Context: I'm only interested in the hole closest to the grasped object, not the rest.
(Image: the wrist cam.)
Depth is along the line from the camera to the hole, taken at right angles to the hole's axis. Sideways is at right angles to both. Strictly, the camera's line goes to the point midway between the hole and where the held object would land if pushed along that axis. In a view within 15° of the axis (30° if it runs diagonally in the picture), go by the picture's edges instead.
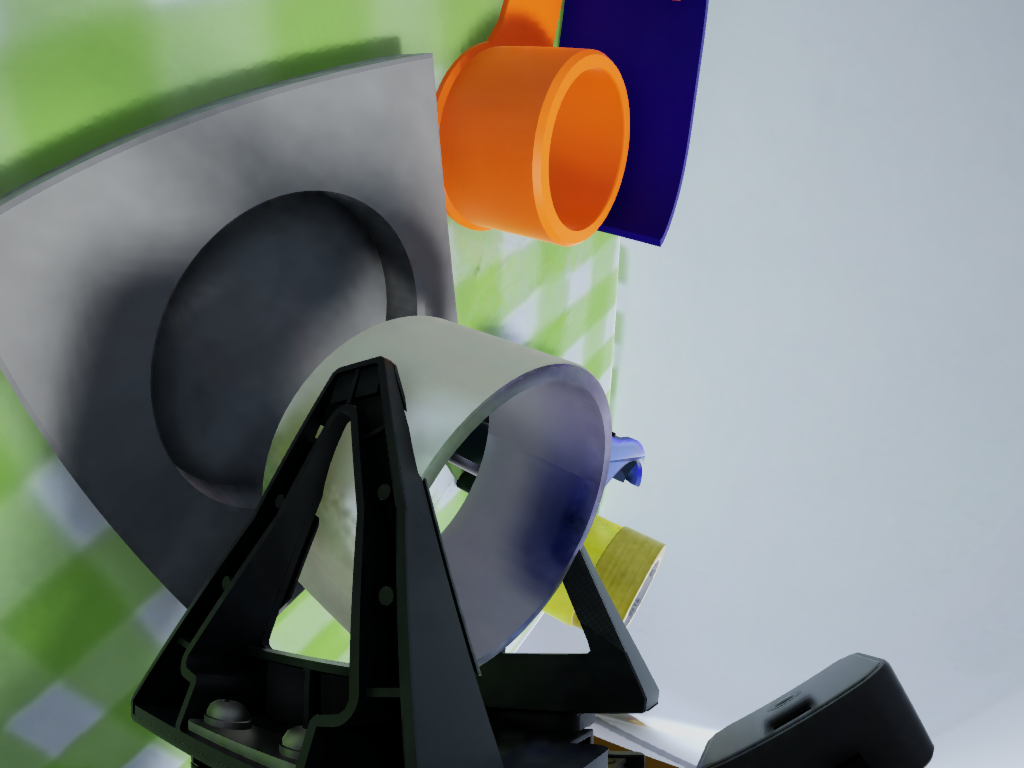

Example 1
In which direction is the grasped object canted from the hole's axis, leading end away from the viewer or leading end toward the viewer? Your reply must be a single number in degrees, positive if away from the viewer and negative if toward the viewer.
8

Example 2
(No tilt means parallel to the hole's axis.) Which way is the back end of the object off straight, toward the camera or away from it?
Toward the camera, by 8°.

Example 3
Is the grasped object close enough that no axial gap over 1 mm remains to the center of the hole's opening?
no

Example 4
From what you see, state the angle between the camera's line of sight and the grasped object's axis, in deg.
48°

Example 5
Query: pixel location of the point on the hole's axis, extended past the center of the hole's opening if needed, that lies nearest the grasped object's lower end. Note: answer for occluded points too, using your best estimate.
(364, 391)

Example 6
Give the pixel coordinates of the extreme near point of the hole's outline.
(181, 276)

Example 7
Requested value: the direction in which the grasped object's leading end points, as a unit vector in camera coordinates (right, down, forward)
[-0.77, -0.30, 0.57]

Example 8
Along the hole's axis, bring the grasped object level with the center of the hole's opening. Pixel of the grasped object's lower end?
(341, 431)

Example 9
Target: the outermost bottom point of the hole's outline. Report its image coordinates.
(228, 505)

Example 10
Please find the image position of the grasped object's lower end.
(397, 464)

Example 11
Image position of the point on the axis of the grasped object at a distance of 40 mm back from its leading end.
(507, 531)

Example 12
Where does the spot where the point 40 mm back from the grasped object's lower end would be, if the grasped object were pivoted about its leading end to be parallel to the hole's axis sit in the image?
(517, 531)

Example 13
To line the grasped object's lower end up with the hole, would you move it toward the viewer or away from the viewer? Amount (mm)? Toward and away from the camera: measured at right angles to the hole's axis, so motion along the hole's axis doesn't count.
toward, 27.3 mm

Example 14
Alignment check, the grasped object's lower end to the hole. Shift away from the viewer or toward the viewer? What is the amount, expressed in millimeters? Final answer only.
toward, 27.3 mm

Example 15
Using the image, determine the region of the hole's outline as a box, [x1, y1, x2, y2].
[150, 191, 417, 508]

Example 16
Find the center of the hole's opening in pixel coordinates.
(305, 360)
